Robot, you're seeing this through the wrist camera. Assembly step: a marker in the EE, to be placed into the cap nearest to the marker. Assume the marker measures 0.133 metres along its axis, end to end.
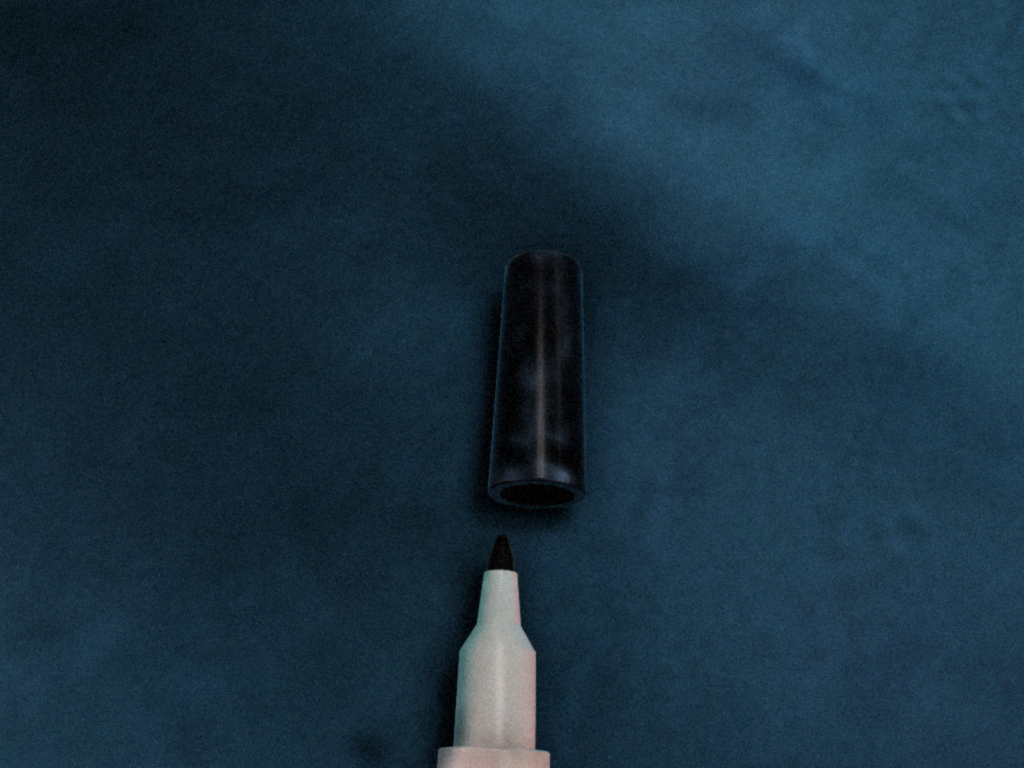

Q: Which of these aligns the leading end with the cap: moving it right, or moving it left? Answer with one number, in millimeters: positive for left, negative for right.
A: -5.4
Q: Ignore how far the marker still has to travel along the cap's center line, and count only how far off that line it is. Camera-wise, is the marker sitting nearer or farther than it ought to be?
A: nearer
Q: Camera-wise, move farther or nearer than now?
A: Farther
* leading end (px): (502, 535)
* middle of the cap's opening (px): (537, 495)
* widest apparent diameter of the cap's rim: 75 px
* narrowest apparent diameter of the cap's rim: 22 px
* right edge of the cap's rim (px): (574, 496)
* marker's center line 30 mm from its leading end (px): (494, 735)
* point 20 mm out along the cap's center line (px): (533, 617)
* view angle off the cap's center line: 73.3°
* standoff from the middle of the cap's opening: 8.1 mm
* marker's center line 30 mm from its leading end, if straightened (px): (493, 735)
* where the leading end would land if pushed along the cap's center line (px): (504, 486)
